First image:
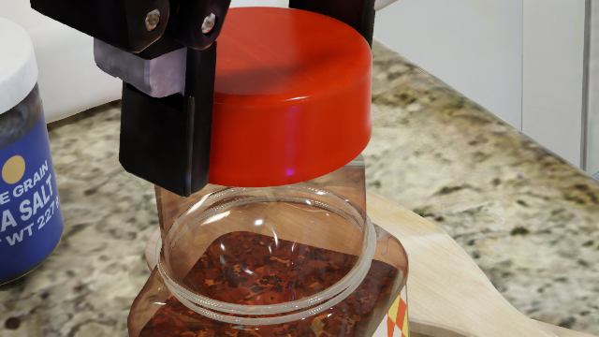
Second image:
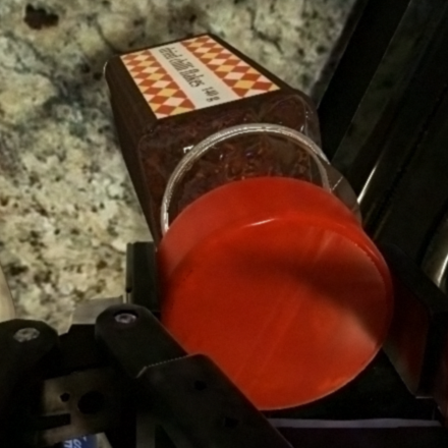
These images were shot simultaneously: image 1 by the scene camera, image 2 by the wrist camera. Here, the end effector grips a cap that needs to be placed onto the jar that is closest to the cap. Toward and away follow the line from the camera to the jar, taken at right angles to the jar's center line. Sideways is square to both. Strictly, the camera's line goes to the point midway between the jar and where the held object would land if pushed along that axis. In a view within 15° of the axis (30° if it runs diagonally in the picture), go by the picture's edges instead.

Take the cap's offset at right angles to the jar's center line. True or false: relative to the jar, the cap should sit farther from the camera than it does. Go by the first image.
False

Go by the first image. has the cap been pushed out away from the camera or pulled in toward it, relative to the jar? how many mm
pushed out away from the camera, 8 mm

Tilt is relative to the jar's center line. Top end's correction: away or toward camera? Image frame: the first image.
toward

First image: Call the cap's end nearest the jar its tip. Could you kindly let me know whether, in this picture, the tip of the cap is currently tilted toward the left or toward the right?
The tip is tilted toward the left.
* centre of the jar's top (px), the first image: (259, 172)
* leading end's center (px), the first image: (254, 132)
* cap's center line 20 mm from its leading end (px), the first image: (254, 55)
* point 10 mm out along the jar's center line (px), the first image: (255, 136)
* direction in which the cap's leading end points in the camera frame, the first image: [-0.01, 0.89, 0.46]
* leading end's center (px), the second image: (259, 273)
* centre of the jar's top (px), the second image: (273, 242)
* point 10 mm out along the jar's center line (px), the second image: (287, 261)
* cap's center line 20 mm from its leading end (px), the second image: (275, 317)
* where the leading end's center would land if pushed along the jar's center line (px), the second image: (251, 261)
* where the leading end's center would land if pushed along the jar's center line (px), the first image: (256, 154)
